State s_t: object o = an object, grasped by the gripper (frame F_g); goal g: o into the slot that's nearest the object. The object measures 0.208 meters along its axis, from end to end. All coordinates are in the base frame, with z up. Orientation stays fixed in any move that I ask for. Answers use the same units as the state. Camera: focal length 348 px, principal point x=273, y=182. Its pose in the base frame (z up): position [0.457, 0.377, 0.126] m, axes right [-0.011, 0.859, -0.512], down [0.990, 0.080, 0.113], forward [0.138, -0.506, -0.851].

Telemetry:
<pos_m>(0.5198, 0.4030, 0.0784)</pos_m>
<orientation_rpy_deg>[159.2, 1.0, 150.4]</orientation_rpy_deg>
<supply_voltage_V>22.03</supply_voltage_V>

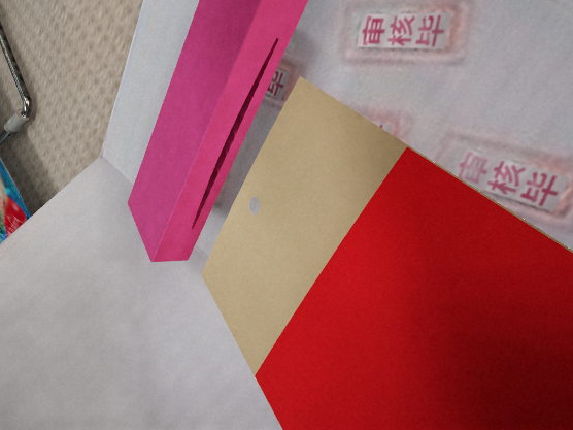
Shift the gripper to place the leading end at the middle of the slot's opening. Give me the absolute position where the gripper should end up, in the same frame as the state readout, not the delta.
(0.5077, 0.3916, 0.0706)
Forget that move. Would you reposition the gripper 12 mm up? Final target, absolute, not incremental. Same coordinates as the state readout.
(0.5198, 0.4030, 0.0904)
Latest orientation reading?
[159.2, 1.0, 150.4]
